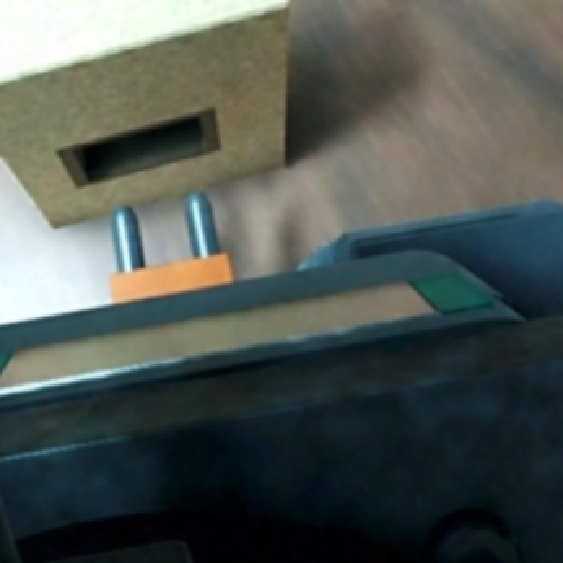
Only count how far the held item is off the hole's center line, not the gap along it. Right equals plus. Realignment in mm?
-0.6 mm
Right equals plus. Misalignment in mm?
0.6 mm
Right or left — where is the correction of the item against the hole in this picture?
Left
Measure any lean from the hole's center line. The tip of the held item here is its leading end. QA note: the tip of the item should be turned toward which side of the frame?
Left
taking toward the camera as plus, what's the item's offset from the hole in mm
+5.5 mm
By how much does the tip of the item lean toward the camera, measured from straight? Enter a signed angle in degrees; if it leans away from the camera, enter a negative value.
4°
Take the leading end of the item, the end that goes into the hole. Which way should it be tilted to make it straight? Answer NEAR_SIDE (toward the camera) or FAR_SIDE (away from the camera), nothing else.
FAR_SIDE
